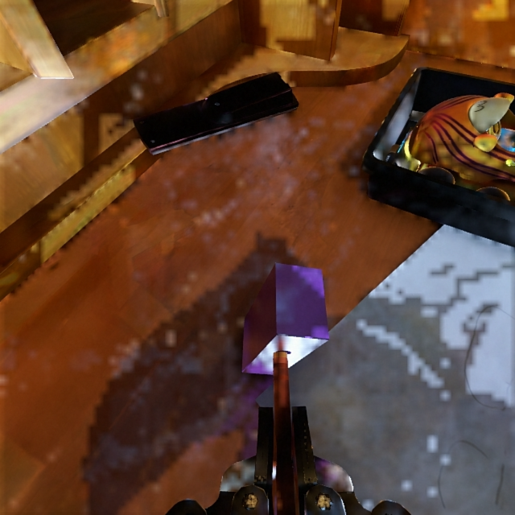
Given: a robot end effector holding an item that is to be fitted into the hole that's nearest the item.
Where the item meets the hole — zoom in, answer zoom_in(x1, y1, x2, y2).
zoom_in(210, 340, 310, 440)
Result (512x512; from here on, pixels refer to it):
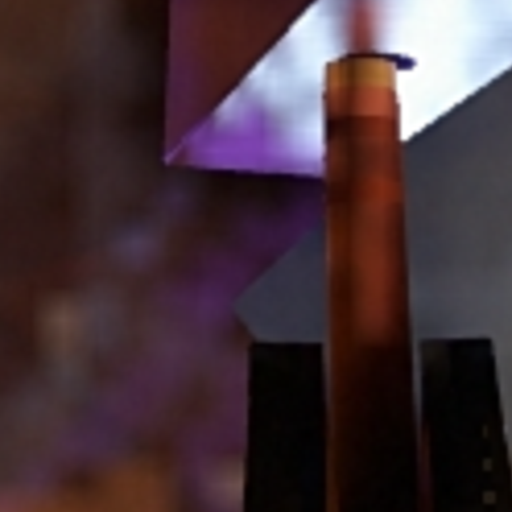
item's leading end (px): x=359, y=64
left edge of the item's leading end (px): x=323, y=65
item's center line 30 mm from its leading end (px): x=372, y=388
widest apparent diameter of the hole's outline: 85 px
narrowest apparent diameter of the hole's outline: 23 px
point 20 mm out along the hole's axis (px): x=380, y=270
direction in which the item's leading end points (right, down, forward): [0.00, -0.85, 0.53]
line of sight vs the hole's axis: 75 degrees

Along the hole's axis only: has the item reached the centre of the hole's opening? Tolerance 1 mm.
yes
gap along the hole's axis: 0.3 mm
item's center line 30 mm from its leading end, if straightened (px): x=366, y=388

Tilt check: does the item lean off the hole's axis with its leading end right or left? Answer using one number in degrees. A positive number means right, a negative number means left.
-1

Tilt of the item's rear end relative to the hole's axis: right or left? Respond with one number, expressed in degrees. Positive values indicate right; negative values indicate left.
1

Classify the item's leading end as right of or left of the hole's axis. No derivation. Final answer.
left

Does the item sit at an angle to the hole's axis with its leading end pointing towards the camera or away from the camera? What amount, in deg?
towards, 1 degree
